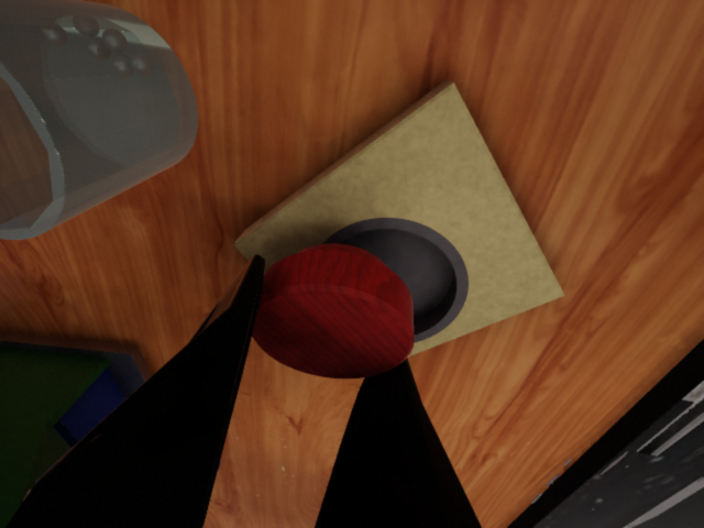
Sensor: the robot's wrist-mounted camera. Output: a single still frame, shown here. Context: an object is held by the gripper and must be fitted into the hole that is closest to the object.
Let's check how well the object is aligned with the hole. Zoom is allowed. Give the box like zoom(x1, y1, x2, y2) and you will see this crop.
zoom(200, 90, 610, 500)
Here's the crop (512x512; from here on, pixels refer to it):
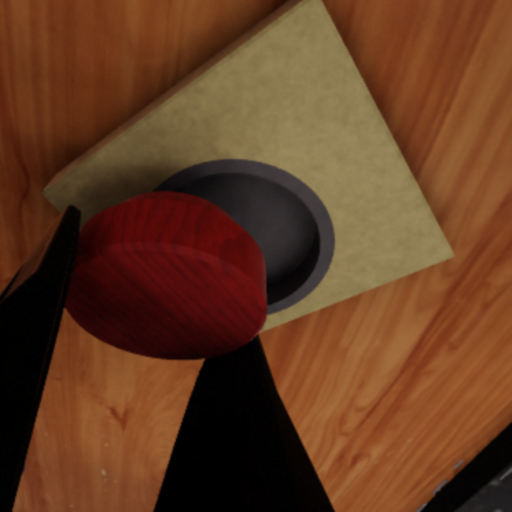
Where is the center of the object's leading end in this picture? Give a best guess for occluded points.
[173, 241]
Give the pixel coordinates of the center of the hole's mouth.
[231, 249]
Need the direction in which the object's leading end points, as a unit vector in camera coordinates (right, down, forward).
[0.10, -0.71, 0.70]
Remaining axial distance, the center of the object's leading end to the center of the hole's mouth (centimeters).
1.14 cm
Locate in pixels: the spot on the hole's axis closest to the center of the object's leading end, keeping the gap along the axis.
[230, 269]
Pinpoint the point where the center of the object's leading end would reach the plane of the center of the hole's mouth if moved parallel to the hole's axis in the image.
[178, 222]
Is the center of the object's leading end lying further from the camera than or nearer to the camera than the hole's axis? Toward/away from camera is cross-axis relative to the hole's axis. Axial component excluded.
Nearer
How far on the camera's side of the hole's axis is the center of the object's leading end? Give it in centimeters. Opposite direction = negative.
0.84
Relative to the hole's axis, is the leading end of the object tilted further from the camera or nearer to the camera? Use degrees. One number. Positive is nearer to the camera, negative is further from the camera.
12.0
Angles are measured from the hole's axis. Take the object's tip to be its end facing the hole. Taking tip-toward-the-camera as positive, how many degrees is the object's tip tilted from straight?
12.0 degrees
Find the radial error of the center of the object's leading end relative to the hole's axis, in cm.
2.22
